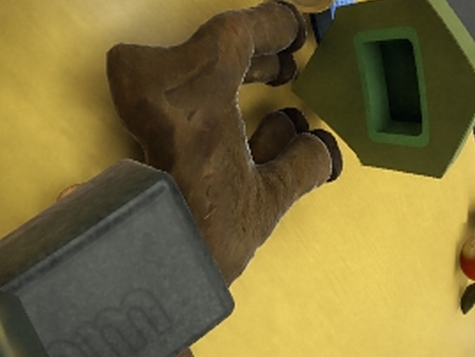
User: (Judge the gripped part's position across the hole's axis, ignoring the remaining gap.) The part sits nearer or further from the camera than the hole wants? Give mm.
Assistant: Nearer, 3.2 mm.

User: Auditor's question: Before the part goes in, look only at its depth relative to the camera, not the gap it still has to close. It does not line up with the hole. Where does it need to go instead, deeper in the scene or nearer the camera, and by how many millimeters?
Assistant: Deeper in the scene, 3.2 mm

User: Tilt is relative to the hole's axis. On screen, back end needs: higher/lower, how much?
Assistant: Higher, 10°

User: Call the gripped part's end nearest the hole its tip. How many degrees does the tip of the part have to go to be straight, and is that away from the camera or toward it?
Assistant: 9°, away from the camera

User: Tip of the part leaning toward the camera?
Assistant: Yes

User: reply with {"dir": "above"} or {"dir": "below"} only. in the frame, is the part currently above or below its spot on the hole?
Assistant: {"dir": "below"}
